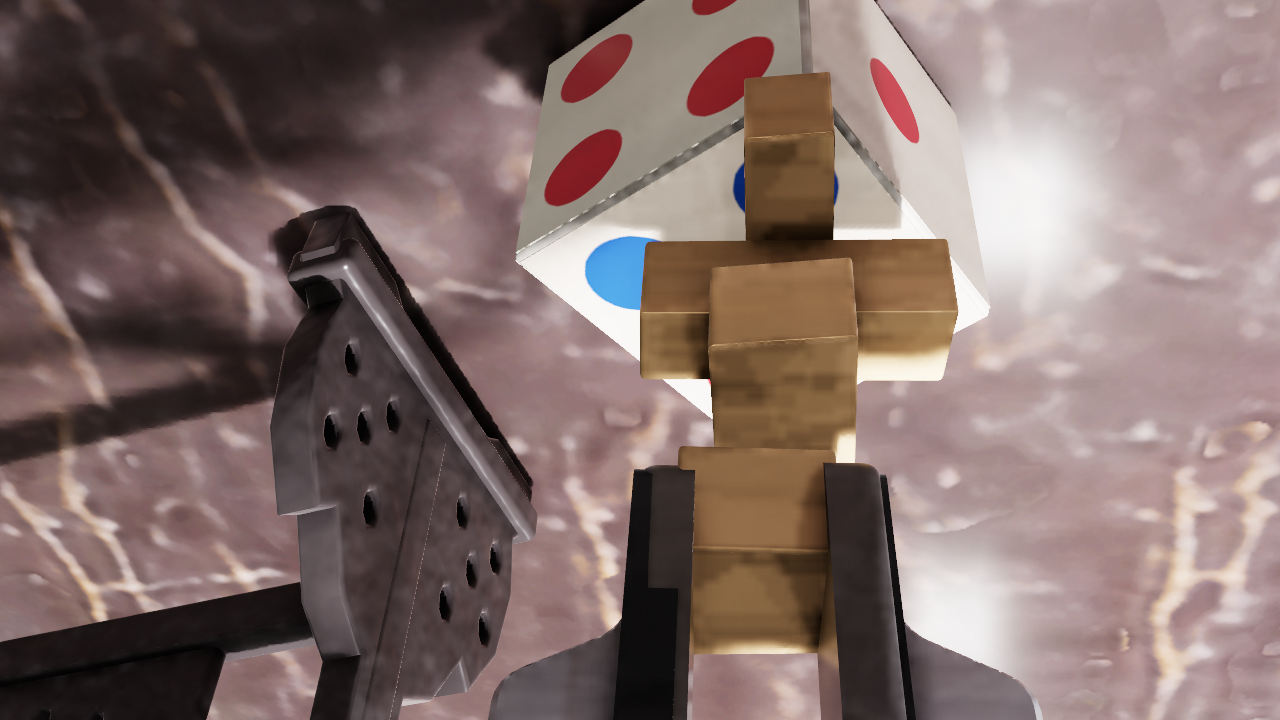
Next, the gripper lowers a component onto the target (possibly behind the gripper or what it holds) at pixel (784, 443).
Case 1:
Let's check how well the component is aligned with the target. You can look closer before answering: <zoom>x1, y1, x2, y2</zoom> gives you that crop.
<zoom>490, 100, 1110, 720</zoom>
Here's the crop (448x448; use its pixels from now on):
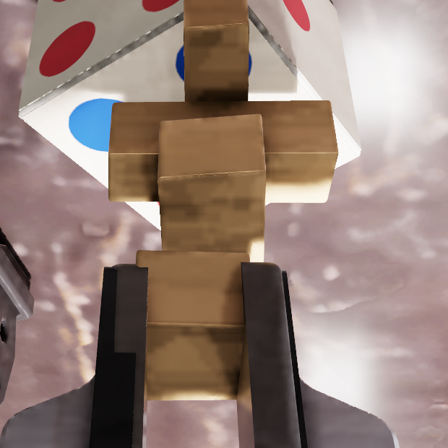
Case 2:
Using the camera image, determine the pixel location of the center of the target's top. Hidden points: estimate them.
(212, 248)
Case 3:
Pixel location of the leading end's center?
(194, 288)
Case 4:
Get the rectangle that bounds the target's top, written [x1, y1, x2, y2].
[157, 172, 266, 313]
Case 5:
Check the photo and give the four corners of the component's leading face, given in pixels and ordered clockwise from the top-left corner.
(135, 249), (249, 246), (248, 326), (144, 328)
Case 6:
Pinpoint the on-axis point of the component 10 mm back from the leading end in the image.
(195, 338)
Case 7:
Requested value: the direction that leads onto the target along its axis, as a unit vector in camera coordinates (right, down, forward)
[0.05, -0.70, 0.71]
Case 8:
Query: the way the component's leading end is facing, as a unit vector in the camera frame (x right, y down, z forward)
[0.04, -0.71, 0.71]
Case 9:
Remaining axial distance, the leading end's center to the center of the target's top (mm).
14 mm
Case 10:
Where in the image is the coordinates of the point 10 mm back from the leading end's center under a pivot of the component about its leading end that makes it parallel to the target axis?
(194, 338)
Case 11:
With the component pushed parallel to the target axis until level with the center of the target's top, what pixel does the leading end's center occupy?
(193, 227)
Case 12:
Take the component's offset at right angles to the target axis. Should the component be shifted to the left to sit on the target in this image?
No
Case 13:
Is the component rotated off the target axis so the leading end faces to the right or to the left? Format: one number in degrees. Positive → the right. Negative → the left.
0
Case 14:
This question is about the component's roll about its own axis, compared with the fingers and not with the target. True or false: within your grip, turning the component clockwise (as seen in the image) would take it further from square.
False
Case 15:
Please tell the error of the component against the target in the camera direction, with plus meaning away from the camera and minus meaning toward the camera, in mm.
-5 mm
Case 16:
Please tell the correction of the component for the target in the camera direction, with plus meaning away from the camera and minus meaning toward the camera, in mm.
+5 mm
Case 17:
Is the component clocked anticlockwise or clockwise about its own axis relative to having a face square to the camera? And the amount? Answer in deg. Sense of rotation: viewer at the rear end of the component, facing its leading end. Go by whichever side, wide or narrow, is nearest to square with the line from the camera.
Anticlockwise, 1°
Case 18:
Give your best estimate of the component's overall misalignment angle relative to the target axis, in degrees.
1°
